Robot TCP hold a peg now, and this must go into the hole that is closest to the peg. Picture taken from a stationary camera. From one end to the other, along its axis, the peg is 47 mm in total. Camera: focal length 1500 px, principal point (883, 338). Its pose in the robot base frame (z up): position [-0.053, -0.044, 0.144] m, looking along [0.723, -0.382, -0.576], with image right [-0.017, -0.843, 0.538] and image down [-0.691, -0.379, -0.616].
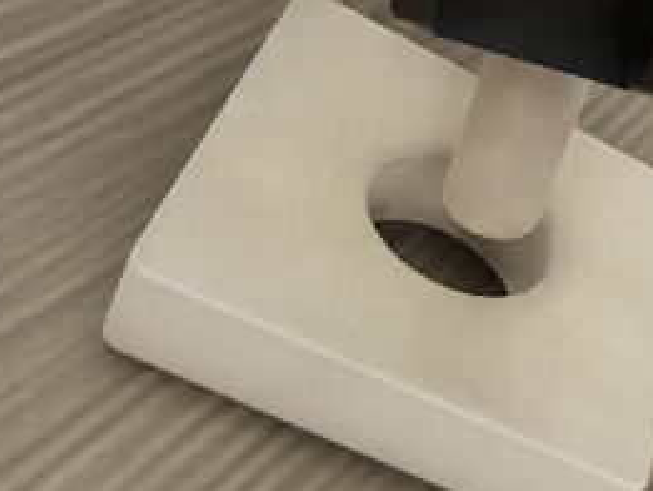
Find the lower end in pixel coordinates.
(489, 209)
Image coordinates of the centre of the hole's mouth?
(464, 219)
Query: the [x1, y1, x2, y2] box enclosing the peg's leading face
[440, 175, 537, 244]
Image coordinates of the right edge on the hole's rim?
(550, 267)
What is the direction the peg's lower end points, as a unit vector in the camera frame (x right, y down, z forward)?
[-0.41, 0.66, 0.62]
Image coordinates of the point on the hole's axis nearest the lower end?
(472, 205)
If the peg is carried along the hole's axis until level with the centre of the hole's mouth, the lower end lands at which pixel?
(481, 223)
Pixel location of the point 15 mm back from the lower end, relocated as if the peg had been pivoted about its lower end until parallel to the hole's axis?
(557, 93)
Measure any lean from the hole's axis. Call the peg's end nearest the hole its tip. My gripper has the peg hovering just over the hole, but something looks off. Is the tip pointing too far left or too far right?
Too far right.
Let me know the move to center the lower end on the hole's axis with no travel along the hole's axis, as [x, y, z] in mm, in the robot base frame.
[-0.4, 1.6, 0.0]
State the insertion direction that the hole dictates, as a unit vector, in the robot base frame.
[0.00, 0.00, -1.00]
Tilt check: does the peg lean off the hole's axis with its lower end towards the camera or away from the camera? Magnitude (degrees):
Away, 1°
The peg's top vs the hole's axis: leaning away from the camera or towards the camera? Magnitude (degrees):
Towards, 1°
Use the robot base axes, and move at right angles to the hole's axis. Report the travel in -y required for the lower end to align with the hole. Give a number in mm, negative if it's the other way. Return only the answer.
-1.6
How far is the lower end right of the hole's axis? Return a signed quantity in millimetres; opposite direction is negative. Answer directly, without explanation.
1.5
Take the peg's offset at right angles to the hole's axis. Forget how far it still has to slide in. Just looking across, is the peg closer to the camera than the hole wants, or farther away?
farther away
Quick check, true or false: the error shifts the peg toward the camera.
False
